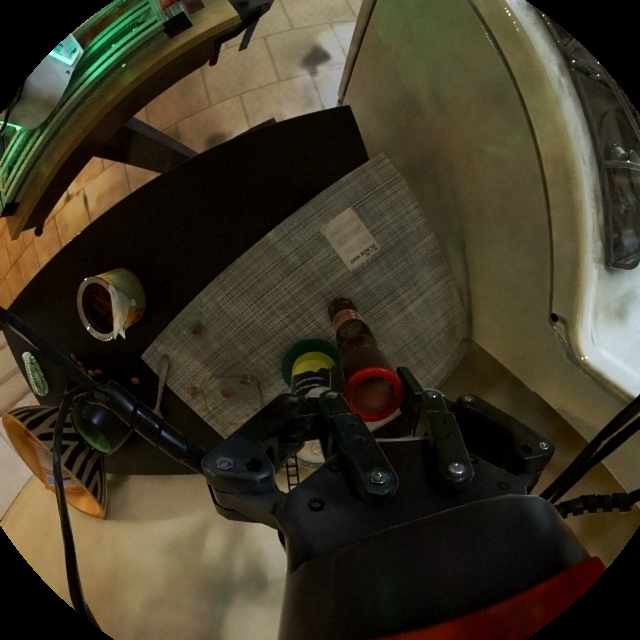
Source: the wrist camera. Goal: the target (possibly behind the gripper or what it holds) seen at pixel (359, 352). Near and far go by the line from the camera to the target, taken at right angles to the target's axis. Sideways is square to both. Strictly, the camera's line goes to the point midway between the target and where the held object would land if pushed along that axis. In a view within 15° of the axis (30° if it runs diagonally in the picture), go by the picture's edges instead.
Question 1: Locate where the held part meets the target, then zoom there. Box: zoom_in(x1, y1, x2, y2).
zoom_in(300, 300, 420, 420)
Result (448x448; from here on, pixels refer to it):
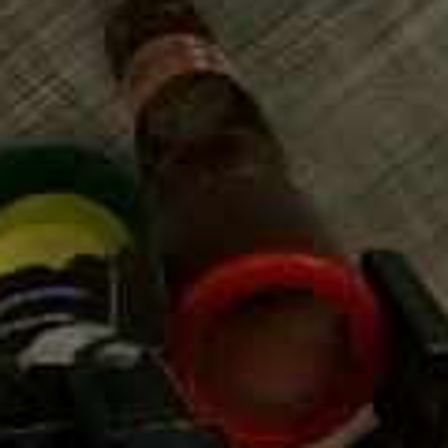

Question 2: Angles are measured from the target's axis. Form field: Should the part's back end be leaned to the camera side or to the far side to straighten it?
The back end should be leaned 8° to the far side.

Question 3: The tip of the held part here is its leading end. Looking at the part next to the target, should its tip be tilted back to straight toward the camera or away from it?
Its tip should be tilted back toward the camera.

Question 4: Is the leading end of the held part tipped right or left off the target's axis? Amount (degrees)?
2 degrees right

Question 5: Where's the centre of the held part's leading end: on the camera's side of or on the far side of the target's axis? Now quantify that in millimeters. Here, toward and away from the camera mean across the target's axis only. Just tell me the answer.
1.5 mm to the camera's side

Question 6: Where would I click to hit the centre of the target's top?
[221, 194]

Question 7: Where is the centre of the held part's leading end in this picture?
[240, 268]

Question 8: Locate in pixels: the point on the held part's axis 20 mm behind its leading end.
[254, 317]

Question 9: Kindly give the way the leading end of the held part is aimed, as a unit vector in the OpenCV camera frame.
[0.04, -0.24, 0.97]

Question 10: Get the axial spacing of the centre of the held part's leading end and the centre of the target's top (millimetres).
32.0

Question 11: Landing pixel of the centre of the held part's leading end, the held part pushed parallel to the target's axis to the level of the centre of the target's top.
[213, 191]

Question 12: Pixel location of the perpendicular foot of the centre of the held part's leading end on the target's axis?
[250, 271]
